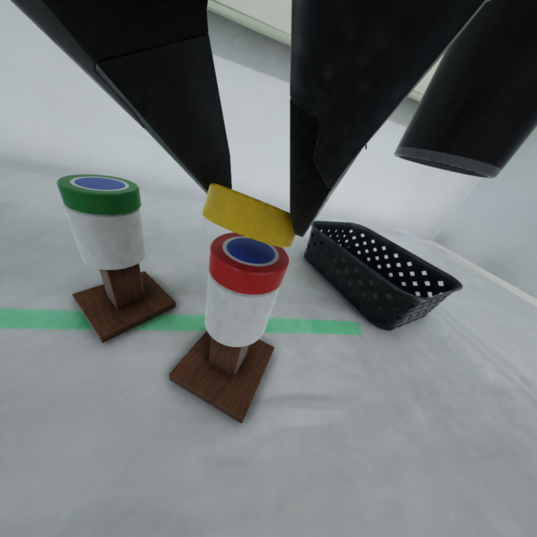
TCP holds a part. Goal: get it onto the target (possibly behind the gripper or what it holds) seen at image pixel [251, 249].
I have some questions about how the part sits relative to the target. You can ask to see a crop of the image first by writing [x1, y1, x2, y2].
[100, 150, 300, 350]
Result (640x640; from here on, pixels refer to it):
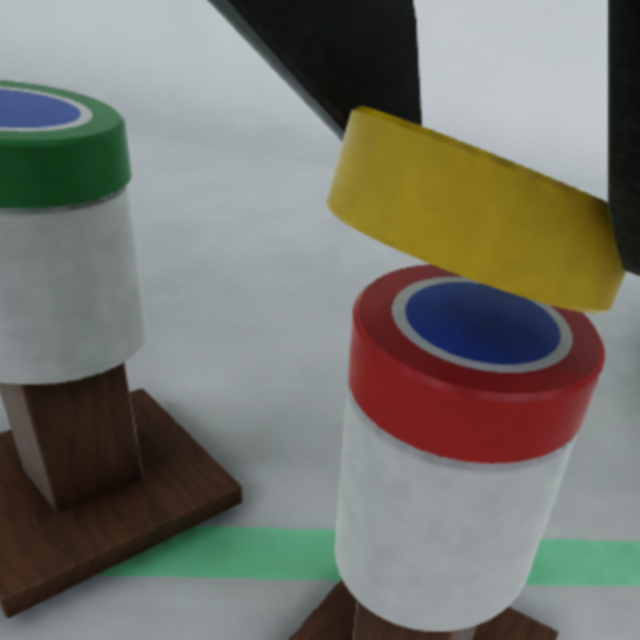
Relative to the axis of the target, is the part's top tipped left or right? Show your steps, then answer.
Lower end at [473, 259]
10 mm back along its center line: [497, 188]
If it were straight, that would be at [486, 188]
The difference has a component of 10.8 px right
At about 7.65 px/mm, that's 10.8 / 7.65 = 1.4 mm
Its top leans asin(1.4 / 10) = 8° that way, so its lower end points left
Answer: Right
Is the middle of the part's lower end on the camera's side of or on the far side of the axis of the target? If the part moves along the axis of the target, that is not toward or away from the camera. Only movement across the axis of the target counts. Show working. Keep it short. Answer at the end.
Lower end at [473, 259], target at [484, 319]
Gap along the axis ≈ 12.8 mm
Pushed straight on, it lands at [458, 337]
Its miss has a component of 22.3 px towards the camera
Scale that way ≈ 3.24 px/mm
Offset = 22.3 / 3.24 = 6.9 mm
Answer: Camera's side
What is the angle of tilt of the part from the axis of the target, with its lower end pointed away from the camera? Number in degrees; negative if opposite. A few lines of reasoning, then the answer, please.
If it were straight, the part would be seen about 66° from end-on
It's seen about 84° from end-on
Its top leans 84 - 66 = 18° away from the camera, so its lower end points towards the camera
Answer: -18
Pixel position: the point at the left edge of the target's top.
[356, 292]
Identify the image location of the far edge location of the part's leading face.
[473, 245]
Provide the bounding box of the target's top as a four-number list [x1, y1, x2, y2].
[352, 262, 605, 397]
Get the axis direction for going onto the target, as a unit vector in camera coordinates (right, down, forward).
[-0.23, 0.81, 0.55]
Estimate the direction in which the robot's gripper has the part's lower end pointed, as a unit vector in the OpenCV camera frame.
[-0.36, 0.90, 0.25]
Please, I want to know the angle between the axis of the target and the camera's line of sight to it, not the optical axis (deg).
61
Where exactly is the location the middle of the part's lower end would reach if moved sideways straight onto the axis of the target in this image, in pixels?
[500, 245]
